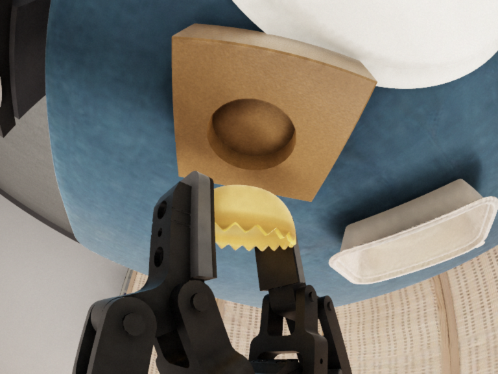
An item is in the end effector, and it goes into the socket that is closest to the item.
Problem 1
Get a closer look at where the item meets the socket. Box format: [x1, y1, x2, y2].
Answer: [150, 70, 370, 290]
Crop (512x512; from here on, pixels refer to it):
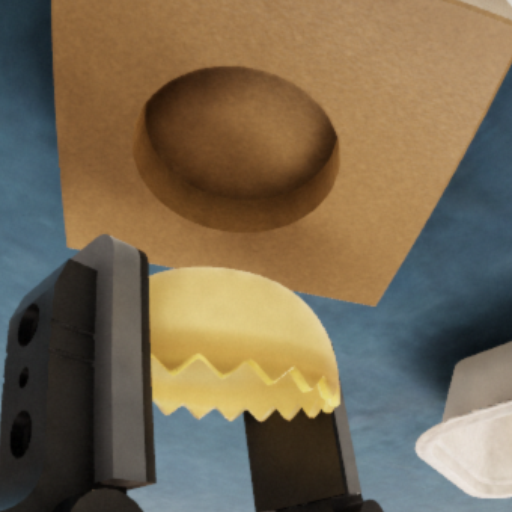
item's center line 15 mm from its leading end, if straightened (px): (205, 358)

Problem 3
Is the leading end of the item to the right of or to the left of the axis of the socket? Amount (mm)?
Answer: 1 mm right

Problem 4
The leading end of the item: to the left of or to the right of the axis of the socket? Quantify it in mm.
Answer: 1 mm right
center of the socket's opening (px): (234, 159)
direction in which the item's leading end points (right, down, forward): [0.07, -0.91, 0.40]
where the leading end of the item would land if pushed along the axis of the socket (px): (237, 169)
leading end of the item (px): (216, 291)

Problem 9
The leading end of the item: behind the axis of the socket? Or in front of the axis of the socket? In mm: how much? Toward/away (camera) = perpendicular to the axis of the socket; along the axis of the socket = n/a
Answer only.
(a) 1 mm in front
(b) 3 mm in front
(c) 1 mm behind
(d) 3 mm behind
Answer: d
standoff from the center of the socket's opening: 37 mm
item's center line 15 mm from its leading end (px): (210, 368)

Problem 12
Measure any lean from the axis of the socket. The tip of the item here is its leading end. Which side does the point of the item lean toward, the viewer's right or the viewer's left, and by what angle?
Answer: The viewer's left, 4.5°

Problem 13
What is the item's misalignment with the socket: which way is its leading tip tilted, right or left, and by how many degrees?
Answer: Left, 4.5 degrees
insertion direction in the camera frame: [0.11, -0.76, 0.64]

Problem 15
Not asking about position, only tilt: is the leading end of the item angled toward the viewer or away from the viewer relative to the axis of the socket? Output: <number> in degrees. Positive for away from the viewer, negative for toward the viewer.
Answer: -16.2
